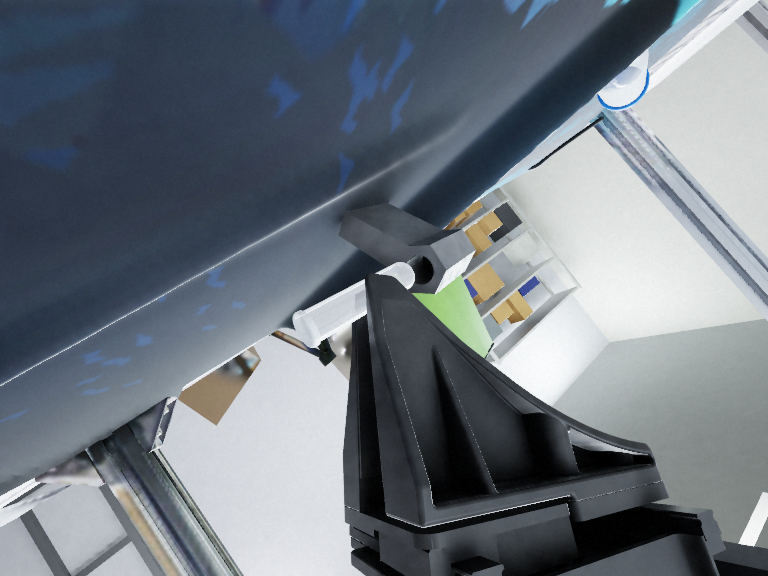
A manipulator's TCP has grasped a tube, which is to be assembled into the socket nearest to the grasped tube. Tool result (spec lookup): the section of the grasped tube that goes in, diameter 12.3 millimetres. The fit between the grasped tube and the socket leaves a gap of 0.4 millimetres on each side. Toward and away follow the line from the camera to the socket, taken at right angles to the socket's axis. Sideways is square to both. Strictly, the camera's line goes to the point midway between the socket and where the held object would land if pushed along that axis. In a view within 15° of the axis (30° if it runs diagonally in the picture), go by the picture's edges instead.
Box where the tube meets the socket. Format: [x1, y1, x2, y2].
[350, 220, 480, 350]
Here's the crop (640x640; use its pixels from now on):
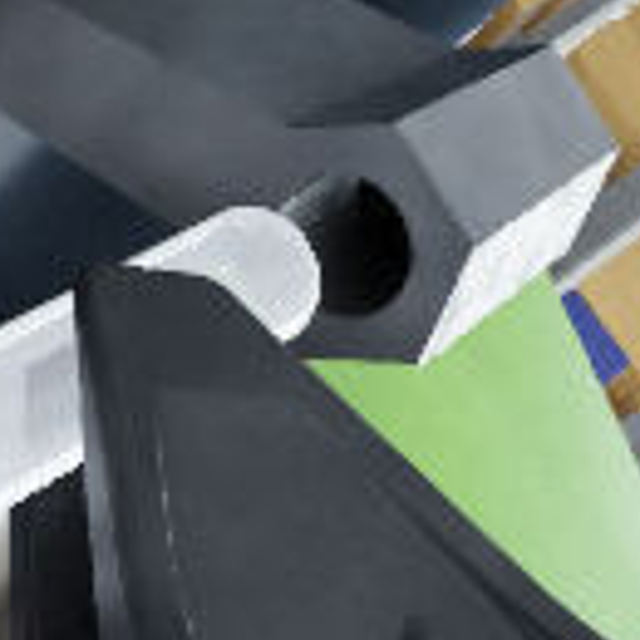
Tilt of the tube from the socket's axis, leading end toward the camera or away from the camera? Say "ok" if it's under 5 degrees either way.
Toward
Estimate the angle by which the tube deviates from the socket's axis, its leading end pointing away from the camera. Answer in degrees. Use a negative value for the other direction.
-19
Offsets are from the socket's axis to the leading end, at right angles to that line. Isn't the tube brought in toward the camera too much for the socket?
No
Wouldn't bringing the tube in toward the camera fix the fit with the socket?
Yes
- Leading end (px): [292, 254]
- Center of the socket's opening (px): [342, 246]
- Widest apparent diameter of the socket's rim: 150 px
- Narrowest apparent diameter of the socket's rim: 130 px
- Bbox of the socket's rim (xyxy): [275, 173, 411, 317]
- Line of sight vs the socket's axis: 30 degrees
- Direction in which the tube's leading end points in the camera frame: [0.72, -0.41, 0.56]
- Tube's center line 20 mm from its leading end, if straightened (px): [176, 321]
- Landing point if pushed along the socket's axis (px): [299, 250]
